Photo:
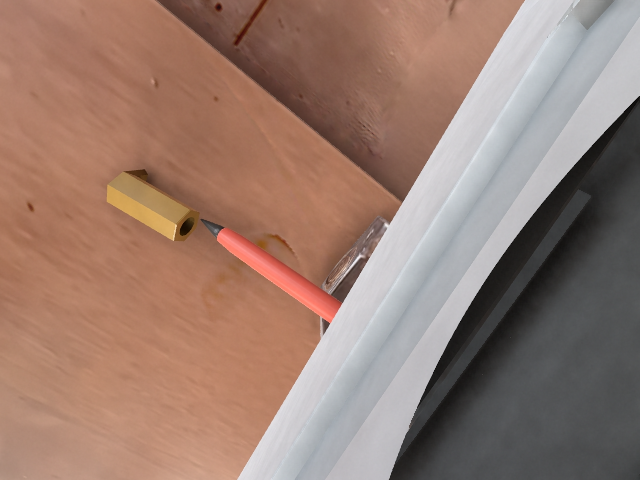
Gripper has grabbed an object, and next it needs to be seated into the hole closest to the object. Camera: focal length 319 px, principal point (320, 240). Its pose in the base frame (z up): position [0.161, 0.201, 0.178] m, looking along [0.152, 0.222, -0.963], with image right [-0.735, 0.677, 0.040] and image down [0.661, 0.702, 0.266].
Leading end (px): (200, 219)
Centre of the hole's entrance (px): (187, 226)
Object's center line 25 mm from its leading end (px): (241, 247)
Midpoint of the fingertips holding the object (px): (366, 327)
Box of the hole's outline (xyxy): [179, 217, 194, 235]
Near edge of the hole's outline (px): (182, 224)
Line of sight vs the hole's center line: 64°
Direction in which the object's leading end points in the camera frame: [-0.82, -0.51, 0.27]
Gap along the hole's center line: 2.9 mm
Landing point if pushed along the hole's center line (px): (195, 216)
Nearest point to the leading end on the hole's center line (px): (192, 229)
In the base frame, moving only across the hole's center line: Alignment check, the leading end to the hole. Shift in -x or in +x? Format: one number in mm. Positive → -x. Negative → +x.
-5.0
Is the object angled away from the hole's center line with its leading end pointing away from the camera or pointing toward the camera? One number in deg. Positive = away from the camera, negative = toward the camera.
10
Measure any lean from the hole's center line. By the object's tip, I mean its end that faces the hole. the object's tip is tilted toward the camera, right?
no
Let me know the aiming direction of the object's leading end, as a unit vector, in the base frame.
[0.30, -0.85, -0.43]
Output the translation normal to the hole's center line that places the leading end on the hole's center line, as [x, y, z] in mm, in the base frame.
[5.0, 0.9, 3.2]
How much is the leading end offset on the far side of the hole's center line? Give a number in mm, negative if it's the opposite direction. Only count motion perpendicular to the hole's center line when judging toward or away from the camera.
1.2
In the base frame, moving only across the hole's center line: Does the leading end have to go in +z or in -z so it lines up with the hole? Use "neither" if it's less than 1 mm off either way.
+z
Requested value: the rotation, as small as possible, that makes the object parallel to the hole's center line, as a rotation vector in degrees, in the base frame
[-10, -4, 0]
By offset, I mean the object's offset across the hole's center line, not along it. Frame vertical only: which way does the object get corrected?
Toward the bottom
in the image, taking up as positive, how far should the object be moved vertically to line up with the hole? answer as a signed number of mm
-5.9 mm
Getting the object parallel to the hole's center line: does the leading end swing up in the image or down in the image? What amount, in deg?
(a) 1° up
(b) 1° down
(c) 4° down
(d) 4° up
c
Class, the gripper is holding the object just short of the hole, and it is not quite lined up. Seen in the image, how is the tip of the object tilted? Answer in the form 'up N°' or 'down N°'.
up 4°
